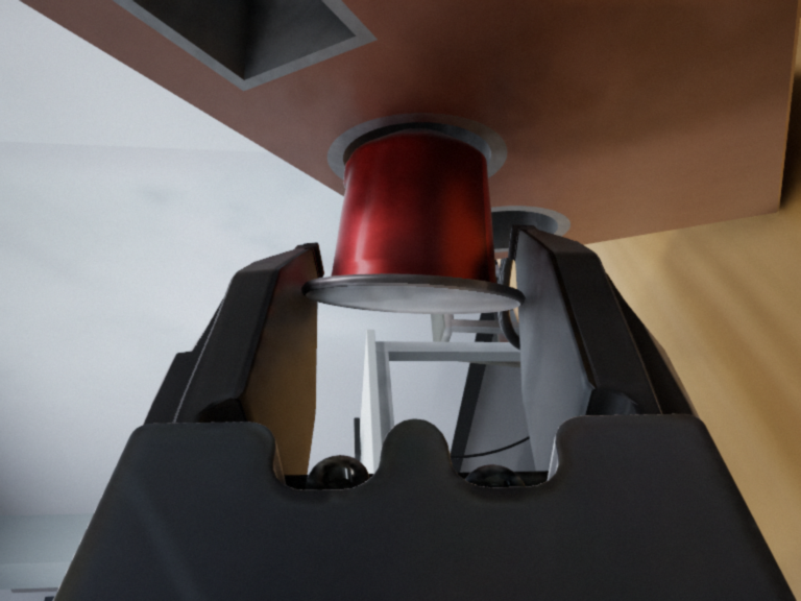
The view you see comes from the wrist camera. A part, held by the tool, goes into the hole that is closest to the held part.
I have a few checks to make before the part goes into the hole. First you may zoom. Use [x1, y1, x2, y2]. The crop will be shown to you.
[270, 30, 650, 410]
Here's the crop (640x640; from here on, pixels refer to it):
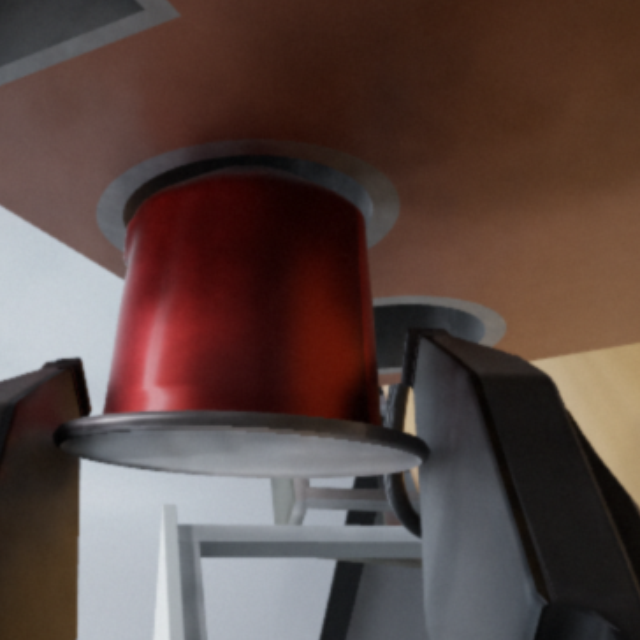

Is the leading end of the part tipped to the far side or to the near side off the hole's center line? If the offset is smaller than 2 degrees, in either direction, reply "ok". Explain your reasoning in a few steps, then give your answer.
If it were straight, the part would be seen about 62° from end-on
It's seen about 68° from end-on
Its back end leans 68 - 62 = 6° to the far side, so its leading end points to the near side
Answer: Near side

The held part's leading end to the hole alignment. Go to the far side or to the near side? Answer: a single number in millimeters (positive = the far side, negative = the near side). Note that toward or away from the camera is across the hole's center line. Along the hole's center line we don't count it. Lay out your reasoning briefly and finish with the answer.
Leading end at (251, 187), hole at (247, 219)
Gap along the axis ≈ 1.8 mm
Pushed straight in, it lands at (251, 170)
Its miss has a component of 48.3 px to the near side
Scale that way ≈ 4.42 px/mm
Offset = 48.3 / 4.42 = 10.9 mm
Answer: 10.9

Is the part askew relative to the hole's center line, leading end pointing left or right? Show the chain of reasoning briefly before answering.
Leading end at (251, 187)
20 mm back along its center line: (243, 378)
If it were straight, that would be at (256, 372)
The difference has a component of 13.1 px left
At about 10.08 px/mm, that's 13.1 / 10.08 = 1.3 mm
Its back end leans asin(1.3 / 20) = 4° that way, so its leading end points right
Answer: Right
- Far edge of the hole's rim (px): (248, 270)
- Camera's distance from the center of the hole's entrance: 12.0 cm
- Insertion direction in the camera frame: [-0.01, -0.97, 0.24]
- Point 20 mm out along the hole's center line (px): (251, 387)
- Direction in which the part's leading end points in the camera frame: [0.05, -0.99, 0.13]
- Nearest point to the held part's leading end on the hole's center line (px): (247, 234)
